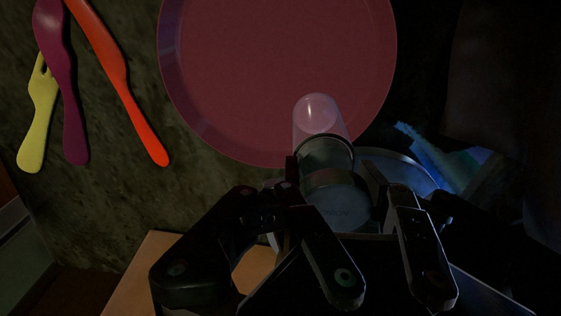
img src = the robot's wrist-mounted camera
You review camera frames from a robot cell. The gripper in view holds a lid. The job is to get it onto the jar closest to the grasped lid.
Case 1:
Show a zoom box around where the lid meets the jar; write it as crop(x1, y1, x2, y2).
crop(270, 110, 390, 230)
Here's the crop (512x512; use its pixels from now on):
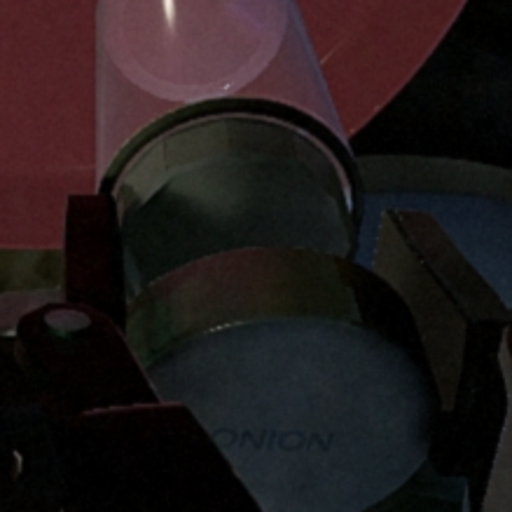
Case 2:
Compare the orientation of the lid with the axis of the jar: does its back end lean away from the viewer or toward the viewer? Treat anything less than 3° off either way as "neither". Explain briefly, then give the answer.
Leading end at (256, 364)
10 mm back along its center line: (266, 421)
If it were straight, that would be at (265, 416)
The difference has a component of 5.2 px away from the viewer
At about 5.56 px/mm, that's 5.2 / 5.56 = 0.9 mm
Its back end leans asin(0.9 / 10) = 5° that way, so its leading end points toward the viewer
Answer: Away
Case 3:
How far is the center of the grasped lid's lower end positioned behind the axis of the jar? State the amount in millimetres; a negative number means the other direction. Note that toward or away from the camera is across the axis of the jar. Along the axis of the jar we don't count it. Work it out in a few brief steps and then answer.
Leading end at (256, 364), jar at (234, 254)
Gap along the axis ≈ 23.1 mm
Pushed straight on, it lands at (238, 263)
Its miss has a component of 9.3 px away from the viewer
Scale that way ≈ 5.2 px/mm
Offset = 9.3 / 5.2 = 1.8 mm
Answer: 1.8
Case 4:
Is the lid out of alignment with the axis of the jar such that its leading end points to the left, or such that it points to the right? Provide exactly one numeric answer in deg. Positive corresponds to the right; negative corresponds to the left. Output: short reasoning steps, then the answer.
Leading end at (256, 364)
10 mm back along its center line: (266, 421)
If it were straight, that would be at (265, 416)
The difference has a component of 0.3 px to the right
At about 7.78 px/mm, that's 0.3 / 7.78 = 0.0 mm
Its back end leans asin(0.0 / 10) = 0° that way
Answer: 0
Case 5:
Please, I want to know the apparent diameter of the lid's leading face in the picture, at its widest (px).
320 px
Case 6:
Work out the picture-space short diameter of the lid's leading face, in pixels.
217 px
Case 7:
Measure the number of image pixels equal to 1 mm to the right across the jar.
6.6
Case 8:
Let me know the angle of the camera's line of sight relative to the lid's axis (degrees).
48°
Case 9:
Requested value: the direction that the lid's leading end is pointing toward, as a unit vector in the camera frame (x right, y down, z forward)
[0.01, -0.63, 0.78]
